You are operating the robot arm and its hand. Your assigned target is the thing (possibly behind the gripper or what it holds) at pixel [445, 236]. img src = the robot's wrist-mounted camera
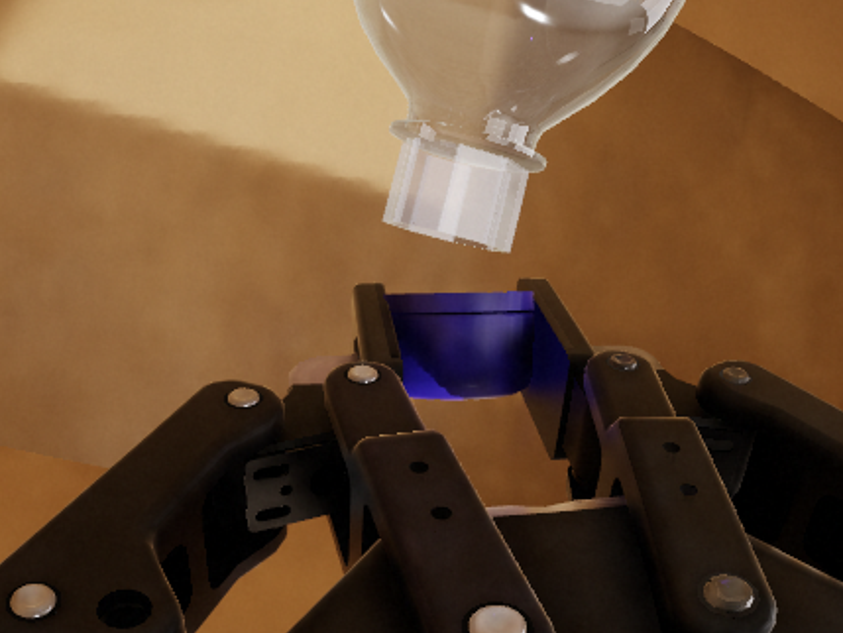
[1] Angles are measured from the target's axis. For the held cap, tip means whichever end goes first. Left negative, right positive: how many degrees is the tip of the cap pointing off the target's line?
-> -15°
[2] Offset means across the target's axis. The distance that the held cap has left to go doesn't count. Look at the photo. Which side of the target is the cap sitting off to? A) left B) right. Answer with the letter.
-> B
